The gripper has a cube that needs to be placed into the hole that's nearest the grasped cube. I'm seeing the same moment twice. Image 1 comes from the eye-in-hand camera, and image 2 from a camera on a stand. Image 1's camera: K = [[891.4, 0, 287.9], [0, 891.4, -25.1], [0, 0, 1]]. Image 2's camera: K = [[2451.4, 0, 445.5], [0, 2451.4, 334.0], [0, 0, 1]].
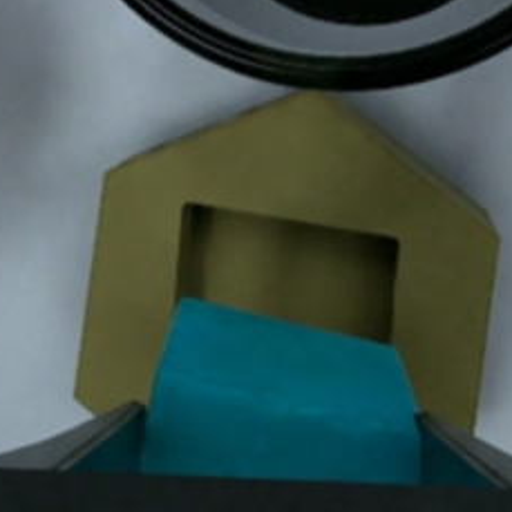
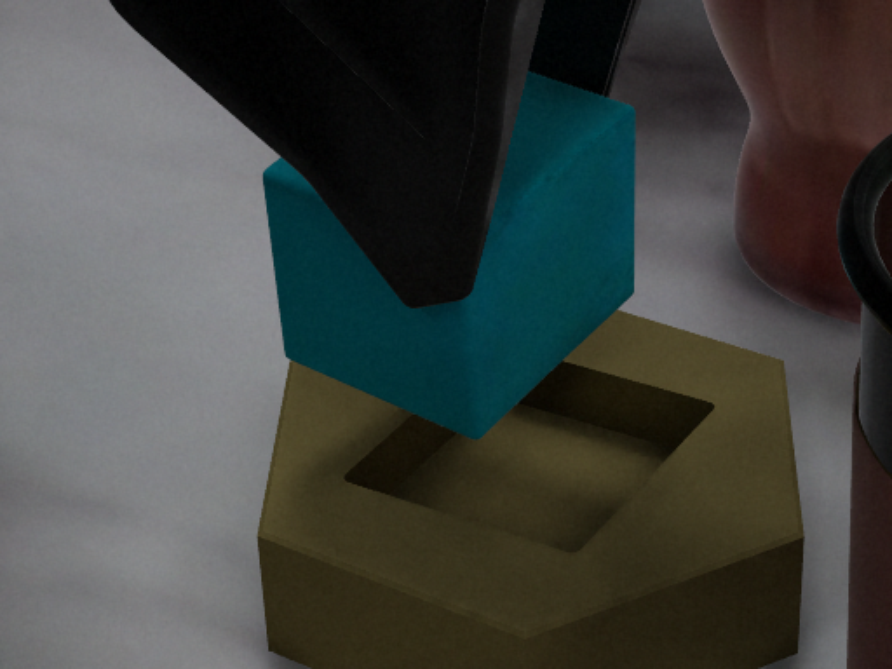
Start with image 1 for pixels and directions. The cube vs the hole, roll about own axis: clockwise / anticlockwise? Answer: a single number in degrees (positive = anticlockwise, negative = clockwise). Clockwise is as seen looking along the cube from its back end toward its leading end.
-6.3

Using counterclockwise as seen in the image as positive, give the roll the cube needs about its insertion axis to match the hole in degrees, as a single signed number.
6.3

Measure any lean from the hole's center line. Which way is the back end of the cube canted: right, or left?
It's canted right.

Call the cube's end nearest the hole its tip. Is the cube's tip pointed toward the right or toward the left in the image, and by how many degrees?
Toward the left, 7.8°

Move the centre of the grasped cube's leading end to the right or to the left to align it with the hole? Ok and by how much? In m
0.0039 m left

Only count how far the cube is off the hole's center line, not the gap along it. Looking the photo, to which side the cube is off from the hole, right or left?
Right

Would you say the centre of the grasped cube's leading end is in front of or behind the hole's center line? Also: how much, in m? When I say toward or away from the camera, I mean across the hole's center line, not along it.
0.0117 m behind

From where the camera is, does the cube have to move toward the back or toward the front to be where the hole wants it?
front

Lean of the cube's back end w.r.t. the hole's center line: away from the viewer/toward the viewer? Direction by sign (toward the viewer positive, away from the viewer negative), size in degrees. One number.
3.7

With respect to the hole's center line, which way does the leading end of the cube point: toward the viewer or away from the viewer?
Away
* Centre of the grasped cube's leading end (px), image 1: (270, 421)
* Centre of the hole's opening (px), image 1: (281, 320)
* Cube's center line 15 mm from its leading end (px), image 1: (271, 459)
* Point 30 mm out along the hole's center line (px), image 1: (261, 378)
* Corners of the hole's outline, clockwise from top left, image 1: (184, 201), (409, 239), (381, 443), (156, 400)
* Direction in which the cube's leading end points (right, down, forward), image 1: [-0.04, 0.05, 1.00]
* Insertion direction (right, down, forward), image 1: [0.11, 0.03, 0.99]
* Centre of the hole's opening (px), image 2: (532, 441)
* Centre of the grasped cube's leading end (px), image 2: (461, 327)
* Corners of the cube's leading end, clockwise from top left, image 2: (282, 360), (453, 214), (638, 295), (469, 454)
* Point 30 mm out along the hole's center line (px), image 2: (528, 291)
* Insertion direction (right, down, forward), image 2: [0.04, 0.84, 0.55]
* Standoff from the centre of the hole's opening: 0.0201 m
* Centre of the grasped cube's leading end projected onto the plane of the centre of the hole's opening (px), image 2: (465, 426)
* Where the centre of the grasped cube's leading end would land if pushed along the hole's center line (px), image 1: (282, 378)
